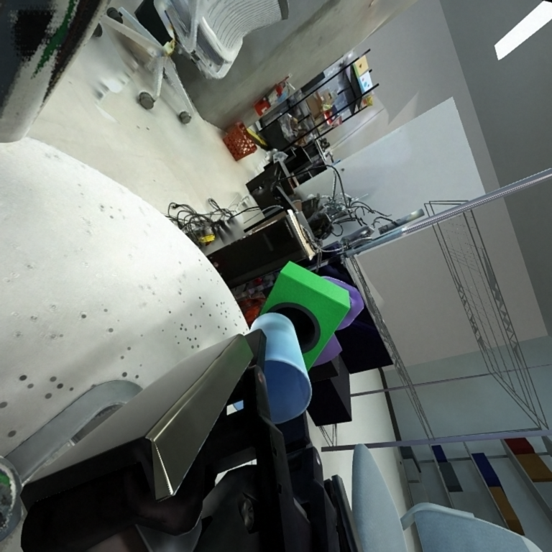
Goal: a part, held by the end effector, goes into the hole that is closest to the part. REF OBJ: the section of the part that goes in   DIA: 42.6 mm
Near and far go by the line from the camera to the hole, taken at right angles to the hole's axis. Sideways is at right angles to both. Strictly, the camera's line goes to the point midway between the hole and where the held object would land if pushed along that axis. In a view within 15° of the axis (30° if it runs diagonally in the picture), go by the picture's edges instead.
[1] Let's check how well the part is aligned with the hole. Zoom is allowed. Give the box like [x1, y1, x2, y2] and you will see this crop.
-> [190, 280, 330, 420]
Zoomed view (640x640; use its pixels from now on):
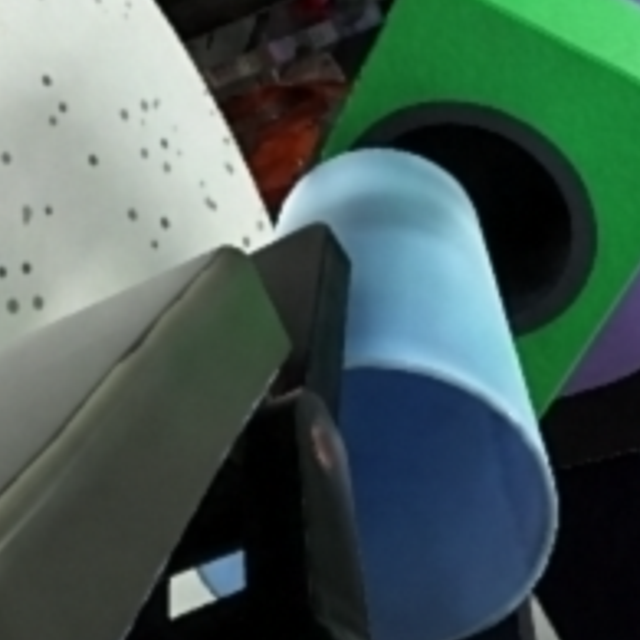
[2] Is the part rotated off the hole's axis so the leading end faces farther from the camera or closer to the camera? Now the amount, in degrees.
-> farther, 5 degrees
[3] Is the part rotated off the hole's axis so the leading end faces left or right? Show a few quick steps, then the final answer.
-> Leading end at (378, 237)
50 mm back along its center line: (371, 429)
If it were straight, that would be at (283, 421)
The difference has a component of 83.3 px right
At about 7.04 px/mm, that's 83.3 / 7.04 = 11.8 mm
Its rear end leans asin(11.8 / 50) = 14° that way, so its leading end points left
Answer: left
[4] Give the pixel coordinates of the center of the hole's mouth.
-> (460, 225)
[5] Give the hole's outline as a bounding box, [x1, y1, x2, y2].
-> [354, 123, 572, 320]
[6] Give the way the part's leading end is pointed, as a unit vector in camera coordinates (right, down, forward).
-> [0.01, -0.30, 0.95]
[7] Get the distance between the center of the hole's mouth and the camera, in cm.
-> 21.1 cm
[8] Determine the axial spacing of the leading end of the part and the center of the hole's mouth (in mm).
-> 15.0 mm
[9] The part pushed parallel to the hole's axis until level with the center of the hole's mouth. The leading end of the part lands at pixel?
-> (399, 198)
